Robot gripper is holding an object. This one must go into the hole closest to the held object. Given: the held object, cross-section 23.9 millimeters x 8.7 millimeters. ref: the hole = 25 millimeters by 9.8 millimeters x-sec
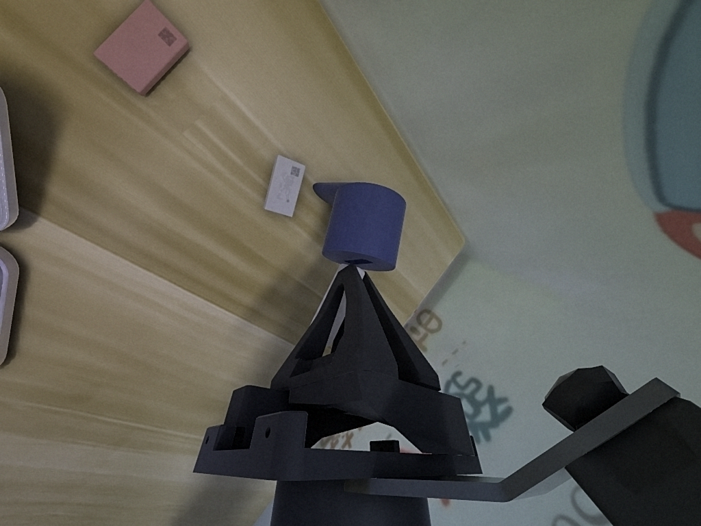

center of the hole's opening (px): [358, 261]
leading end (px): [353, 266]
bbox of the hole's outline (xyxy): [342, 258, 374, 264]
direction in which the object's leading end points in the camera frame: [0.43, -0.89, 0.15]
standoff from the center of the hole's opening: 4.8 mm
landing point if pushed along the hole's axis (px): [354, 260]
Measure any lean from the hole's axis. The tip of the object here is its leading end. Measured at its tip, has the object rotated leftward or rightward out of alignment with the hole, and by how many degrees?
Rightward, 14°
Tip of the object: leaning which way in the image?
Right
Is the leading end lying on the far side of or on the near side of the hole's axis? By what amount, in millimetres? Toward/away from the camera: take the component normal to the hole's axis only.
Can't tell exactly from this view: probably between 8.0 mm to the near side and 7.0 mm to the far side. A closer look or another angle would help.
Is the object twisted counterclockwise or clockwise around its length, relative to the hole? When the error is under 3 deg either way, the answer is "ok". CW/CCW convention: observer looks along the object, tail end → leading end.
ok
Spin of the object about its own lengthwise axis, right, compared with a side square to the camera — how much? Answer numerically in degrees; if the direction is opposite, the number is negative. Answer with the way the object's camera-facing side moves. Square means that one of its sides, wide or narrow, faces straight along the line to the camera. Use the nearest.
32
